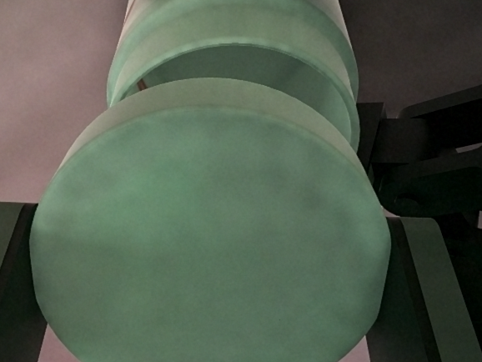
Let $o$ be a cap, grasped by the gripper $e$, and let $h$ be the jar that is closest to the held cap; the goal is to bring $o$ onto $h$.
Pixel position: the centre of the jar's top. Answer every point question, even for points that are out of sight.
x=230, y=151
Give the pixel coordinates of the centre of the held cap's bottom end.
x=209, y=231
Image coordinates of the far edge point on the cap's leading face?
x=209, y=352
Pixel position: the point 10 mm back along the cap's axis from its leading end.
x=208, y=265
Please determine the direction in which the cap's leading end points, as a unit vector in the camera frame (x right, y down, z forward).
[0.06, -0.45, 0.89]
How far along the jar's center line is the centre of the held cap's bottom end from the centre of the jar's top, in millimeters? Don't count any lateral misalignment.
14.6 mm
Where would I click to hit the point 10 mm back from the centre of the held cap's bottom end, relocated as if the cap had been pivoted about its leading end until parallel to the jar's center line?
x=207, y=279
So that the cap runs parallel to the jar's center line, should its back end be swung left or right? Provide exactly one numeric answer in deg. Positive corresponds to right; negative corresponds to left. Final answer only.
-1
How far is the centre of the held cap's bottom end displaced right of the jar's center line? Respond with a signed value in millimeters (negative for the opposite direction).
-3.5
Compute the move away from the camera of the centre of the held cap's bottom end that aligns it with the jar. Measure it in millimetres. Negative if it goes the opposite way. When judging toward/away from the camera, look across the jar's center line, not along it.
-5.4
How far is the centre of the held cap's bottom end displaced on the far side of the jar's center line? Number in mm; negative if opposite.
+5.4
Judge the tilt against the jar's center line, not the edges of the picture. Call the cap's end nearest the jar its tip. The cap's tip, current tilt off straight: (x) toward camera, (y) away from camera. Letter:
y
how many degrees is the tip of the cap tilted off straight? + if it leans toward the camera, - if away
-17°
